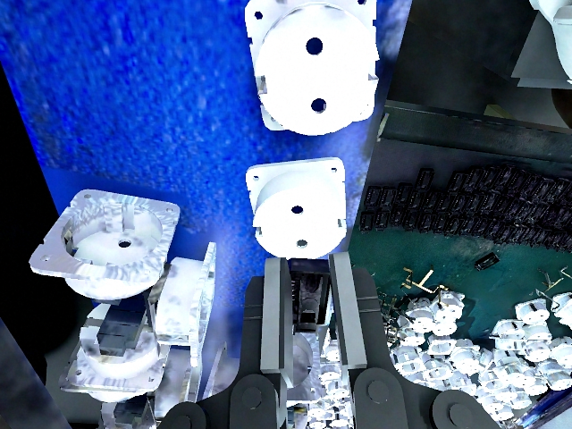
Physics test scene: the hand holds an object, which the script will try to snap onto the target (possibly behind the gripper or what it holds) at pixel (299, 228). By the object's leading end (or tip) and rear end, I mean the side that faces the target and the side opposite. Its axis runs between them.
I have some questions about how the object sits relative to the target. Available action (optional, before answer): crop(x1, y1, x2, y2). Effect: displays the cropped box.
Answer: crop(210, 150, 410, 350)
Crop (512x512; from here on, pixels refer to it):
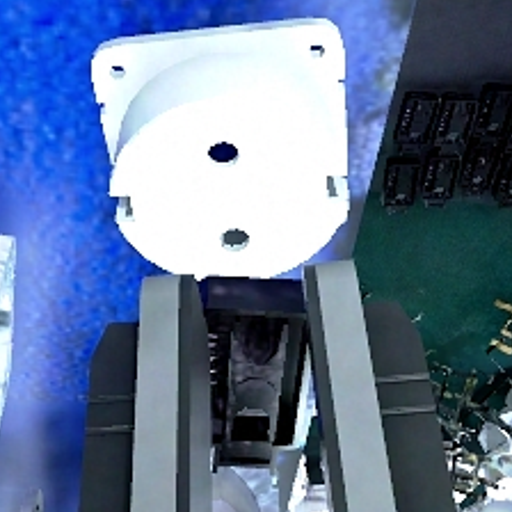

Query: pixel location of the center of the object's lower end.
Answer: [248, 359]

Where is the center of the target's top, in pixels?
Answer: [228, 199]

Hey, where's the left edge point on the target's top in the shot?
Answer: [109, 204]

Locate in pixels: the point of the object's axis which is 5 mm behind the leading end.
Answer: [248, 382]

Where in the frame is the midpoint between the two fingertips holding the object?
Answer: [254, 345]

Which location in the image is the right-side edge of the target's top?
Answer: [349, 194]

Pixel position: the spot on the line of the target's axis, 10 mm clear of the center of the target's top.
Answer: [230, 237]

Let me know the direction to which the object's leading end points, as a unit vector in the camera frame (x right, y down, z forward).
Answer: [0.04, -0.54, 0.84]

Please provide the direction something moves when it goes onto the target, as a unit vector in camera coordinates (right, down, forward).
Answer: [0.01, -0.60, 0.80]

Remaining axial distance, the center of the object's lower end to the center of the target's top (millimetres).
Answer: 25.9 mm

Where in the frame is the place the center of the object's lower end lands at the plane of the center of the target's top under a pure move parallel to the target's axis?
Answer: [242, 248]

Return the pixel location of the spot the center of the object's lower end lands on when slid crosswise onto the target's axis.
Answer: [233, 308]

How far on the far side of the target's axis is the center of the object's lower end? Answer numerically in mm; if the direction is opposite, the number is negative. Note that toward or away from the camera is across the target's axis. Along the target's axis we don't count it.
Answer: +11.6

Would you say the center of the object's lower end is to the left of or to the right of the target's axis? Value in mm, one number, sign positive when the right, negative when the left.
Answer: +2.0

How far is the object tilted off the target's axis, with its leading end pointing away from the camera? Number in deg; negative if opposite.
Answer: +5
